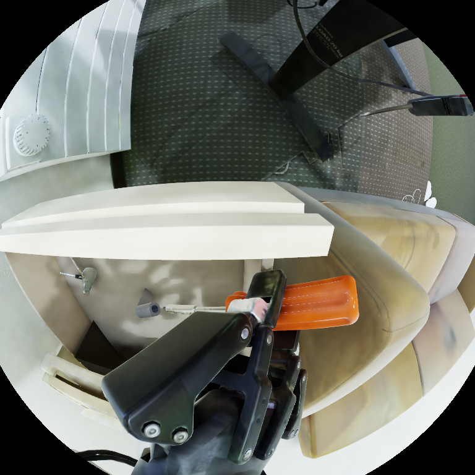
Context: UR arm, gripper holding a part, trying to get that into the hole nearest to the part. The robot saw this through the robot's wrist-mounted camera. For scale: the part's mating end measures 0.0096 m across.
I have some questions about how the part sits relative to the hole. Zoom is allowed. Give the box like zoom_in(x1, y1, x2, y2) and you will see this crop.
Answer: zoom_in(120, 230, 220, 330)
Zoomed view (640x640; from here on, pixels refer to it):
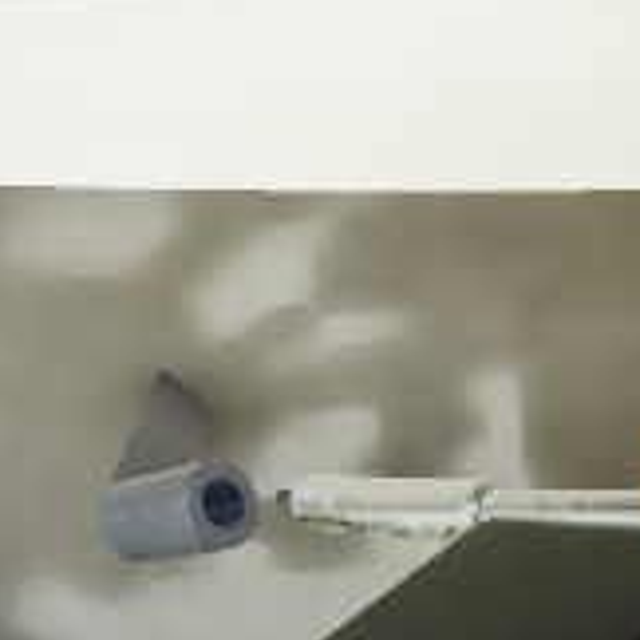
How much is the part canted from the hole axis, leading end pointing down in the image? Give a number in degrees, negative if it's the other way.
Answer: -8
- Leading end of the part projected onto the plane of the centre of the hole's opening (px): (220, 510)
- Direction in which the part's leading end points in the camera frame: [-0.80, 0.24, 0.55]
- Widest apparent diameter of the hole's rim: 54 px
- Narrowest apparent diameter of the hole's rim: 41 px
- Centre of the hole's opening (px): (223, 504)
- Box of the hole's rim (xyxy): [202, 478, 244, 530]
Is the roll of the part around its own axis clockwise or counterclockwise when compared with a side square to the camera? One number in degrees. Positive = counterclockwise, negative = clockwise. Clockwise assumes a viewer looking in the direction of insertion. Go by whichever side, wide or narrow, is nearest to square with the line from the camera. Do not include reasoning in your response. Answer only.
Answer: 10
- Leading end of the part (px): (275, 499)
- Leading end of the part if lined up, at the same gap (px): (279, 493)
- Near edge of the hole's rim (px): (203, 508)
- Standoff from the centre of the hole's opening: 17.4 mm
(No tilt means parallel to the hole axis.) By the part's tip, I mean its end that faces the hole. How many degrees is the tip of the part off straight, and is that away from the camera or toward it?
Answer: 10°, away from the camera
